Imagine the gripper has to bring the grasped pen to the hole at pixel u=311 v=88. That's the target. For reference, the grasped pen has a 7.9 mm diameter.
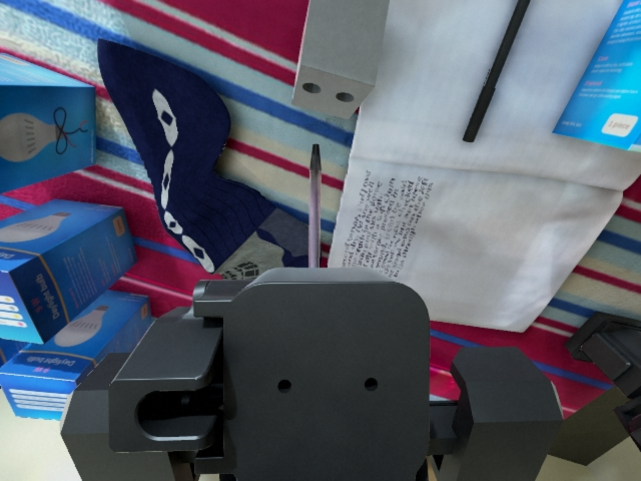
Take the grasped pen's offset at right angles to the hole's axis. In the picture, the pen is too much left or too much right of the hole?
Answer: Too much right
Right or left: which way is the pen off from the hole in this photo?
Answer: It's off to the right.
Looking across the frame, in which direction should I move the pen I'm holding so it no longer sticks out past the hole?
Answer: To the left.
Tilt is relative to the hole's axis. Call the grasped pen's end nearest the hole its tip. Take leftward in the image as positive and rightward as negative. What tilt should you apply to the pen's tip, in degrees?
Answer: -9°
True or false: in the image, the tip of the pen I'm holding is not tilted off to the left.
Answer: False
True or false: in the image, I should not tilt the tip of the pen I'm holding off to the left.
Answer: True
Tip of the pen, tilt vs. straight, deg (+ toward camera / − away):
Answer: 9°
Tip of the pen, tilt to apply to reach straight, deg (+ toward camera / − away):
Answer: -9°
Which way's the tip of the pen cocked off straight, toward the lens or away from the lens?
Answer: Toward
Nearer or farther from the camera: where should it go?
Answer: nearer
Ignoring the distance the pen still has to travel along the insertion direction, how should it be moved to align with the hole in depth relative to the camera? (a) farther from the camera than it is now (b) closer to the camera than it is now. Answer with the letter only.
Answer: b
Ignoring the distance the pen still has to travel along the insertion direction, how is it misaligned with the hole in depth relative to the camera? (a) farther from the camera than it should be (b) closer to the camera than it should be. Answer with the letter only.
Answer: a
